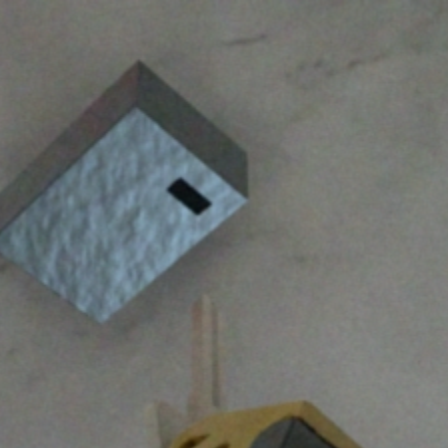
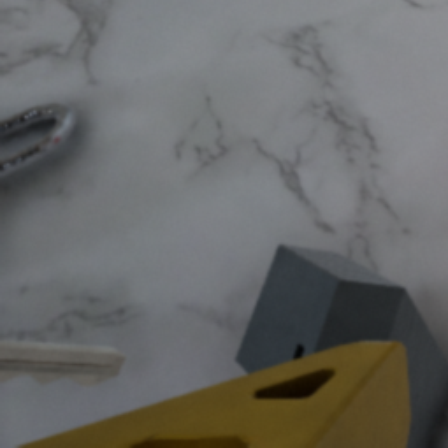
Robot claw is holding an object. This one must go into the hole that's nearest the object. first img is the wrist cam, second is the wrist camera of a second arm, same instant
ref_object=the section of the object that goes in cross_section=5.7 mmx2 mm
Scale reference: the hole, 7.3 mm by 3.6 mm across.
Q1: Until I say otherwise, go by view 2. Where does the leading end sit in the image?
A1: (121, 365)
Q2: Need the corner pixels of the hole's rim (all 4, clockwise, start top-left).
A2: (298, 342), (304, 348), (290, 389), (283, 383)
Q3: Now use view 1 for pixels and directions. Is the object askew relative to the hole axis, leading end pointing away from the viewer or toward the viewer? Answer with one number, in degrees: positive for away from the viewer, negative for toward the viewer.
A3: +1
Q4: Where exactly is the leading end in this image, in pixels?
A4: (207, 301)
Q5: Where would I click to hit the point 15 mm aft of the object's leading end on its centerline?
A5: (208, 368)
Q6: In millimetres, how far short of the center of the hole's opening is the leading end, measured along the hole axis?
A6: 30.5 mm
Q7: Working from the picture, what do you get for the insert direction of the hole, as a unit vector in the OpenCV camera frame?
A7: [-0.04, -0.69, 0.73]
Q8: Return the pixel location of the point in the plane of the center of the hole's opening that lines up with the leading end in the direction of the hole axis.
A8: (207, 183)
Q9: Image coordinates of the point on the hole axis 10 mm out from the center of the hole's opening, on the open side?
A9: (188, 232)
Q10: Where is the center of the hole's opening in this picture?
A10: (189, 196)
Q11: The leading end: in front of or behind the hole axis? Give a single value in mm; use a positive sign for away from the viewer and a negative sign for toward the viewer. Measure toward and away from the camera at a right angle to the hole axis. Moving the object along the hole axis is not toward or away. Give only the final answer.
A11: -2.6
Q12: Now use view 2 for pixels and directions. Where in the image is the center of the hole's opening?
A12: (294, 365)
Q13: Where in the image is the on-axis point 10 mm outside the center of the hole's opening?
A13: (241, 363)
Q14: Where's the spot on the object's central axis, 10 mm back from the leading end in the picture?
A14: (50, 362)
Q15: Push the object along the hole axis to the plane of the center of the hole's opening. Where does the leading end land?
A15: (300, 374)
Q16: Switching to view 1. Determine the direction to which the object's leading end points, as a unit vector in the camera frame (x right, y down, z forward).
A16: [-0.06, -0.68, 0.74]
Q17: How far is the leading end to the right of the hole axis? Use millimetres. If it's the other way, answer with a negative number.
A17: +2.9
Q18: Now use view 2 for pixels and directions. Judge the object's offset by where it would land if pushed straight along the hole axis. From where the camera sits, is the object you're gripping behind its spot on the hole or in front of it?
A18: In front
